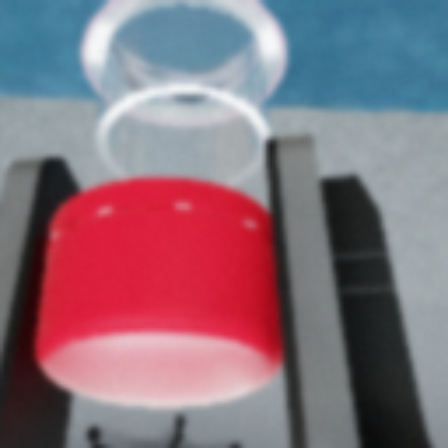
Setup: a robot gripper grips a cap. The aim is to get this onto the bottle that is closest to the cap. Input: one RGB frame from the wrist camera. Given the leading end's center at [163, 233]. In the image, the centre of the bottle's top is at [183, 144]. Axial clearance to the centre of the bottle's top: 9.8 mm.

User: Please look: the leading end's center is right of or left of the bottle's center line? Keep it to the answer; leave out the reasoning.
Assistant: Left
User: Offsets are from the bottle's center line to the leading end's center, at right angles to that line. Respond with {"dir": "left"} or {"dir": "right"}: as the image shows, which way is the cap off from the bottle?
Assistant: {"dir": "left"}
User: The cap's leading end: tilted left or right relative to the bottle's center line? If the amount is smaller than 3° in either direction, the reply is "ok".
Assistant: ok
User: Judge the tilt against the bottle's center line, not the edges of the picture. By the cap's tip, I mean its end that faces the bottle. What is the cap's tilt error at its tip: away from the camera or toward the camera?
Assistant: The tip is off by 6° toward the camera.
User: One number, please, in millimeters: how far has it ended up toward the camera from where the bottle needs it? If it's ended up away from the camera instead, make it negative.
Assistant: -6.7 mm
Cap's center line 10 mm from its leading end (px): [161, 311]
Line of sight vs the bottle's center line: 52°
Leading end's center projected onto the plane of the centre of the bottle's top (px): [166, 172]
